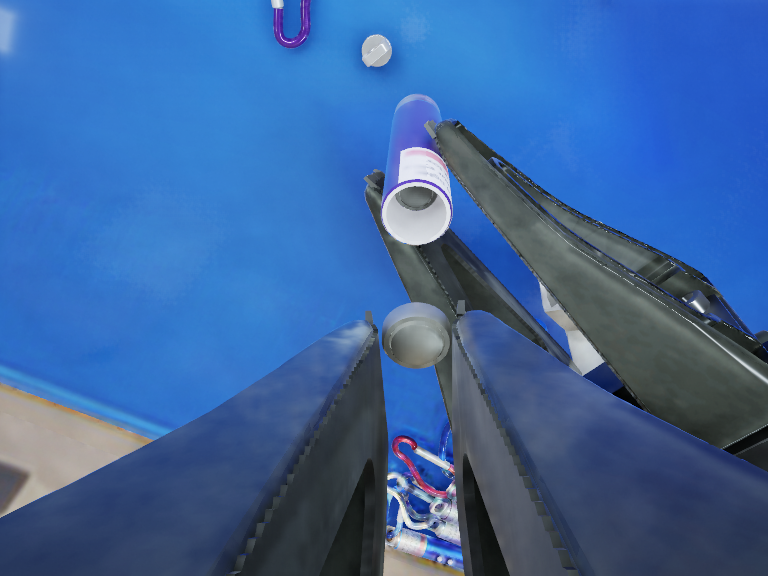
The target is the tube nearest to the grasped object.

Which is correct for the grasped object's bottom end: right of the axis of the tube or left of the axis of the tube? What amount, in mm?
0.3 mm left
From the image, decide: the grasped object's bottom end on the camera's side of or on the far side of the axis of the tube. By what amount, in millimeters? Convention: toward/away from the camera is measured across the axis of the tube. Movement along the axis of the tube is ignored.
0.3 mm to the far side
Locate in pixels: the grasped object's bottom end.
(416, 328)
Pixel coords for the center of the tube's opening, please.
(416, 214)
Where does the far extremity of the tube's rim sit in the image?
(416, 241)
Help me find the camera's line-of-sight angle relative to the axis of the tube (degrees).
24
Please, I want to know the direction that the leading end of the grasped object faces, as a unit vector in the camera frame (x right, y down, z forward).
[0.03, -0.54, 0.84]
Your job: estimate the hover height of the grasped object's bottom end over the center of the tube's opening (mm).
35.2
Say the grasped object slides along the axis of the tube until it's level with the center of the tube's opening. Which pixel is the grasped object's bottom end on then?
(414, 215)
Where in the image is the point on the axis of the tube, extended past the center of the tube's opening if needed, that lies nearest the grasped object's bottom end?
(418, 327)
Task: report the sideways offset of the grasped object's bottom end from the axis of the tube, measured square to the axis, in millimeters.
0.4
